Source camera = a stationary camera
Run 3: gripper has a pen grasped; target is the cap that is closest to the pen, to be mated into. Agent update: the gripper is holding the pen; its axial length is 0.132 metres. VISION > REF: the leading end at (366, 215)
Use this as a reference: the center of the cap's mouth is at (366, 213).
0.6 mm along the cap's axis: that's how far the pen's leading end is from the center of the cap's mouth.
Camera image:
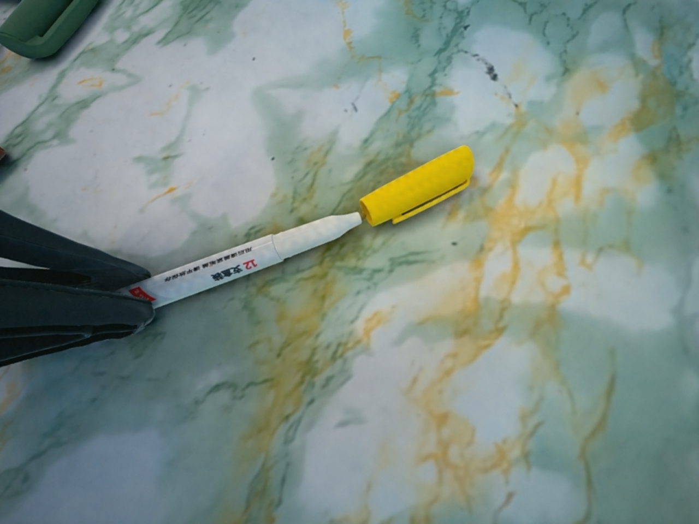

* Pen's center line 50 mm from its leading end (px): (230, 264)
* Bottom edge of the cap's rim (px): (372, 225)
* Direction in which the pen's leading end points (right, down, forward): [0.94, -0.34, 0.01]
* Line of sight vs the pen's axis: 82.5°
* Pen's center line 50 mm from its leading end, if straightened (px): (235, 282)
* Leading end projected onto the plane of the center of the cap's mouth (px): (367, 214)
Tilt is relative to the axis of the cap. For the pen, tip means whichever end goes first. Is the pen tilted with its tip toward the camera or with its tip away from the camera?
It's tilted 4.0° with its tip toward the camera.
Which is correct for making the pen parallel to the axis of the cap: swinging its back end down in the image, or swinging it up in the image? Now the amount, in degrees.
Down, 7.0°
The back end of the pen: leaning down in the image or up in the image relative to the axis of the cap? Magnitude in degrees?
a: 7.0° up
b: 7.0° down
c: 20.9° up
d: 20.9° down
a
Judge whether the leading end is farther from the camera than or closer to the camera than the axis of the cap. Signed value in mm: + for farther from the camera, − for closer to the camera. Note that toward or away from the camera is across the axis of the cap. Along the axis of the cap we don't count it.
-1.4
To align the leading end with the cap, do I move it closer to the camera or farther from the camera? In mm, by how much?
Farther, 1.4 mm
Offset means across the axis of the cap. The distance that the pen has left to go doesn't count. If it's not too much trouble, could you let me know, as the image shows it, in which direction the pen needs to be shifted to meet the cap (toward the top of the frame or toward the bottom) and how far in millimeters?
Toward the top of the frame, 0.6 mm
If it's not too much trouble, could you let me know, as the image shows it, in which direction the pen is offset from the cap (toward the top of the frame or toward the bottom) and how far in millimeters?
Toward the bottom of the frame, 0.6 mm
